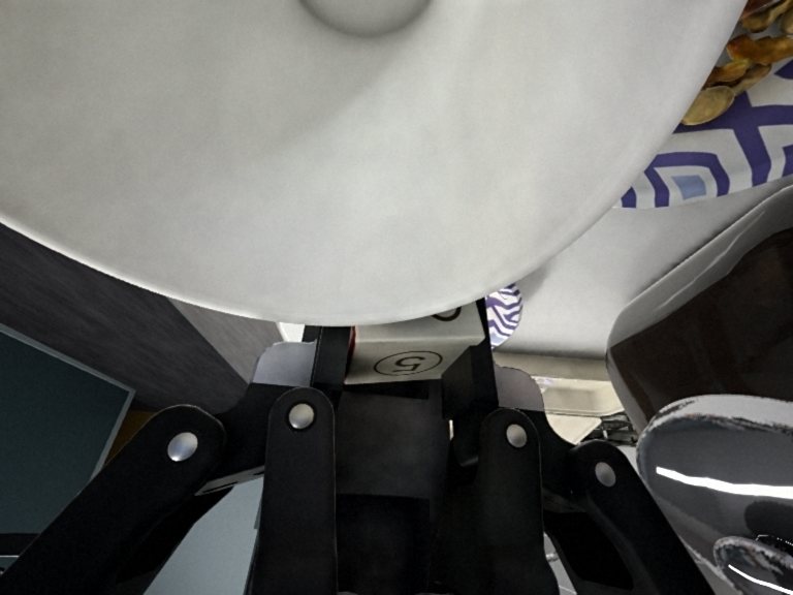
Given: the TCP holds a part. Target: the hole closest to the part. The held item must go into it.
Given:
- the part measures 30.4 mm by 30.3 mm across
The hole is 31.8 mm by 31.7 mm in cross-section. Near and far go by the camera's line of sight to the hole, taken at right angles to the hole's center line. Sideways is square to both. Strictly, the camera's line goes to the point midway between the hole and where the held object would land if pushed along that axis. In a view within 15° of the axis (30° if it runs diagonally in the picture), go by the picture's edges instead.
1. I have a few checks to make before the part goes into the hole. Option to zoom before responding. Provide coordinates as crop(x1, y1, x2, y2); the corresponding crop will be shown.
crop(310, 240, 490, 420)
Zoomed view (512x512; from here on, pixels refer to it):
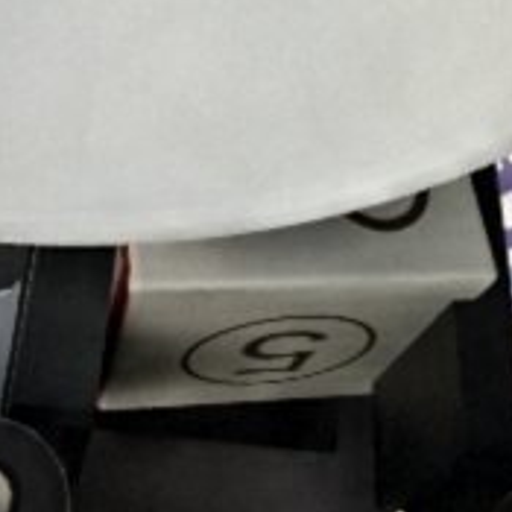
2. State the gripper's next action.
Twist the part 10 degrees clockwise, as seen from its back end. Then slide it straight in.
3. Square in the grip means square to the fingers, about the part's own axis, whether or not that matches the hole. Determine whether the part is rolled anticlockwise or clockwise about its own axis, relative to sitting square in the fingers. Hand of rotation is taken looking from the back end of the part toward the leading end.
Anticlockwise
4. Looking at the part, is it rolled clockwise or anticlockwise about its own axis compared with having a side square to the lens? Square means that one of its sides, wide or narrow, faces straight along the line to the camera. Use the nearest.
Anticlockwise
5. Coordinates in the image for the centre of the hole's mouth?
[211, 309]
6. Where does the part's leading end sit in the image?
[226, 270]
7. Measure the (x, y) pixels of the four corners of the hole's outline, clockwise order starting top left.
[97, 178], [336, 213], [338, 454], [60, 425]
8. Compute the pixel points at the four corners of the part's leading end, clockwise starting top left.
[84, 154], [331, 155], [379, 394], [96, 412]
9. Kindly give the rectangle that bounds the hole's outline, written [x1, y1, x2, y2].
[60, 178, 338, 454]
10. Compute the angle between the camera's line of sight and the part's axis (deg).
27
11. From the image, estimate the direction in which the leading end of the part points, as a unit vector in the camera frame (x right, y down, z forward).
[-0.21, 0.51, 0.83]
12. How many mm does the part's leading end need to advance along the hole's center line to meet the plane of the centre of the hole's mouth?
10.9 mm
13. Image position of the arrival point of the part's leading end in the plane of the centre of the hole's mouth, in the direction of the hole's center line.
[209, 307]
